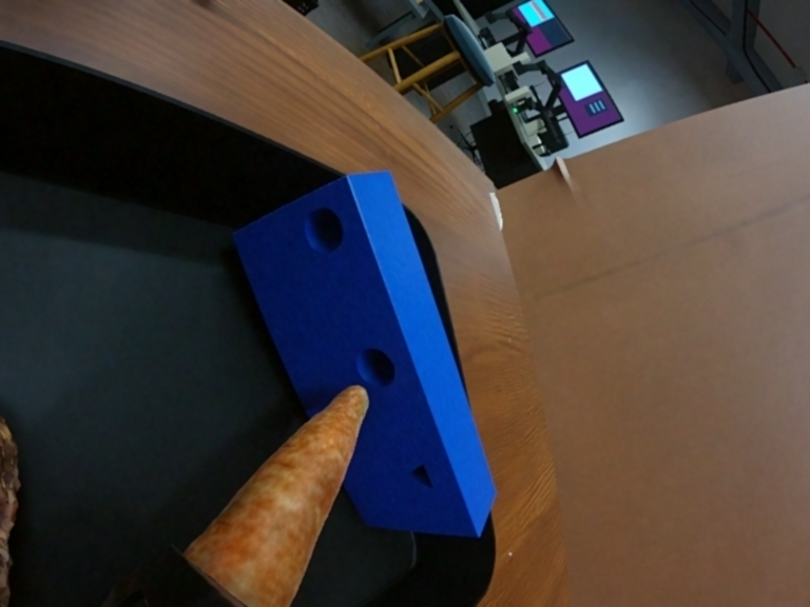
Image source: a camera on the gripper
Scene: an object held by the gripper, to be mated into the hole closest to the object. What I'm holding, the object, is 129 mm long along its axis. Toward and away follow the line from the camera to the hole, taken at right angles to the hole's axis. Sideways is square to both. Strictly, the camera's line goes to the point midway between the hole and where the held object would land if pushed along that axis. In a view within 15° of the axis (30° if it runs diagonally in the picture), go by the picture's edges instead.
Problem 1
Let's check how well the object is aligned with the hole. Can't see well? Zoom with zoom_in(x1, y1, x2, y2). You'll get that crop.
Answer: zoom_in(190, 290, 400, 500)
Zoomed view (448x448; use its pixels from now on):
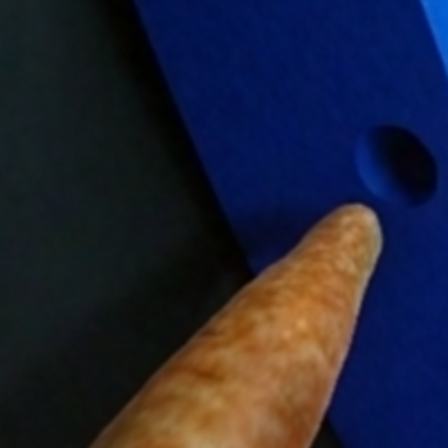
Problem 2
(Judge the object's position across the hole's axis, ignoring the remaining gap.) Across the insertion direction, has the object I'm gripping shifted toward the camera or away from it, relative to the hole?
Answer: It has shifted away from the camera.
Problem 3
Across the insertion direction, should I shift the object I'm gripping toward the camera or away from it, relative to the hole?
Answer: I should shift it toward the camera.
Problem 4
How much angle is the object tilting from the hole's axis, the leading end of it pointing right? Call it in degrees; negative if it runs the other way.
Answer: -9
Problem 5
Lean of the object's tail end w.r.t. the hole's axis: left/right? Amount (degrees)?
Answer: Right, 9°
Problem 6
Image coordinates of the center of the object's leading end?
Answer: (364, 213)
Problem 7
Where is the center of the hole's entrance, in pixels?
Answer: (395, 167)
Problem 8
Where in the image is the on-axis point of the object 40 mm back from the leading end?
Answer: (233, 422)
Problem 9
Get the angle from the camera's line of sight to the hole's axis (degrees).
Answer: 42°
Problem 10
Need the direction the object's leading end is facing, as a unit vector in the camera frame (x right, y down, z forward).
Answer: [0.29, -0.43, 0.86]
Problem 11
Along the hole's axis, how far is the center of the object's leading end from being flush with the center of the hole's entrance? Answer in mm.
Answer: 4 mm
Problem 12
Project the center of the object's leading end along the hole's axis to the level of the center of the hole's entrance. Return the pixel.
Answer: (379, 198)
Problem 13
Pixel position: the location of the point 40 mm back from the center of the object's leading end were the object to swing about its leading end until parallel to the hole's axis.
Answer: (188, 387)
